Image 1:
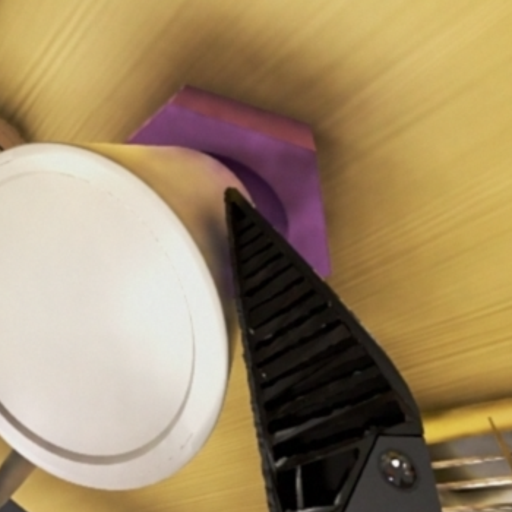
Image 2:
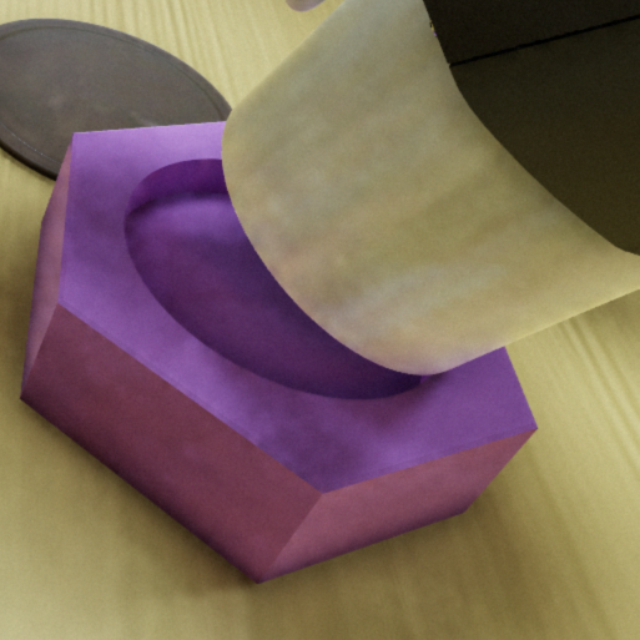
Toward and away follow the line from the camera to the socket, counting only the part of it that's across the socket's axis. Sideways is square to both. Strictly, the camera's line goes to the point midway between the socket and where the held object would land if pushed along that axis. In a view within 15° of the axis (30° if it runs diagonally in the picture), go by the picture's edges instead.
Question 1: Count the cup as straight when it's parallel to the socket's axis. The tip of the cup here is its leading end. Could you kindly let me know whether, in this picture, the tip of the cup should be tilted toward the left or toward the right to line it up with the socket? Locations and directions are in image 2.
The tip should be tilted toward the right.
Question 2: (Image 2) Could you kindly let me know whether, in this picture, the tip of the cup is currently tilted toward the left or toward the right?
The tip is tilted toward the left.
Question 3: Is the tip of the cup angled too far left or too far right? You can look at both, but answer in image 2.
Too far left
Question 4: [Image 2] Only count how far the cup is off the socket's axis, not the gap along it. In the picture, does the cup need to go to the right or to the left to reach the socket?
It needs to go to the left.
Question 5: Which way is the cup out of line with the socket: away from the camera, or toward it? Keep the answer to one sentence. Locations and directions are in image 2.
It is out of line away from the camera.
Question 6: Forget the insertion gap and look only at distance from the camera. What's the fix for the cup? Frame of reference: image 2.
Move it toward the camera.
